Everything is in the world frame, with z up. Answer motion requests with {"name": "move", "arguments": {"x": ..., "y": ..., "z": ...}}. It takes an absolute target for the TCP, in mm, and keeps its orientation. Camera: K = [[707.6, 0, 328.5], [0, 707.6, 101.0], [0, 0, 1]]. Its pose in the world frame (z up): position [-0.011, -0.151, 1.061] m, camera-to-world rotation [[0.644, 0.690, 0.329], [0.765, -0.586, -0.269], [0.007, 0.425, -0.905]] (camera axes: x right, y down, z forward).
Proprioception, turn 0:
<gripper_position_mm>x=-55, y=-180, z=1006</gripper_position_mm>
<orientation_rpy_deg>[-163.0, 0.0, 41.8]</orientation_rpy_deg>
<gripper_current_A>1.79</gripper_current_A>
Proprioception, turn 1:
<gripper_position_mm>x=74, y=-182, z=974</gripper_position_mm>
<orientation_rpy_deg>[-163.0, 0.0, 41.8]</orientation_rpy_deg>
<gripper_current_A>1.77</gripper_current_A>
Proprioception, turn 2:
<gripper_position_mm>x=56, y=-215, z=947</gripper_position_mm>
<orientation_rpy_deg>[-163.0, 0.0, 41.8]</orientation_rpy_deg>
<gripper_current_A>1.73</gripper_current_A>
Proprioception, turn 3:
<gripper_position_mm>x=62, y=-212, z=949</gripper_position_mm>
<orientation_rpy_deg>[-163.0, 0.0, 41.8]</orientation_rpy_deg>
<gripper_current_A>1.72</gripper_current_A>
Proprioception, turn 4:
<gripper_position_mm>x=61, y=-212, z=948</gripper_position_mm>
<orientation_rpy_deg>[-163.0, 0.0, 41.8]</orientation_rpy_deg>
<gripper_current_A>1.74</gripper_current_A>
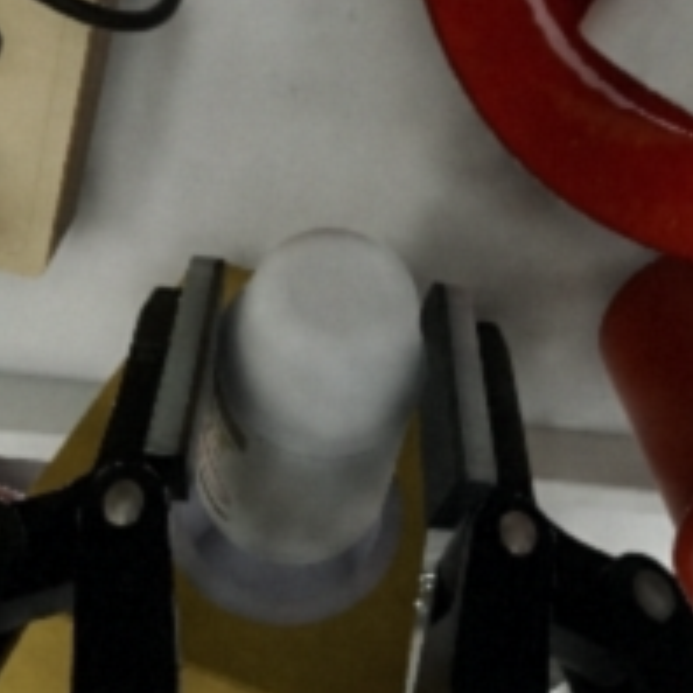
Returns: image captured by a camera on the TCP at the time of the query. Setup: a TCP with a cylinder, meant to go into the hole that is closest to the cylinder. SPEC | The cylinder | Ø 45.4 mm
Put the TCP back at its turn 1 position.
{"name": "move", "arguments": {"x": 74, "y": -182, "z": 974}}
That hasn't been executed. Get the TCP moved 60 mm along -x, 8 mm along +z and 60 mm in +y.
{"name": "move", "arguments": {"x": 1, "y": -152, "z": 956}}
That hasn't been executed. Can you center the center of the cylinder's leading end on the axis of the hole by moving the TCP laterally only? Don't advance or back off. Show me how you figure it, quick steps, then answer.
Now at x=61, y=-212, z=948
Move by x=-1, y=-1, z=4
x: 61 - 1 = 60
y: -212 - 1 = -213
z: 948 + 4 = 952
Answer: {"name": "move", "arguments": {"x": 60, "y": -213, "z": 952}}
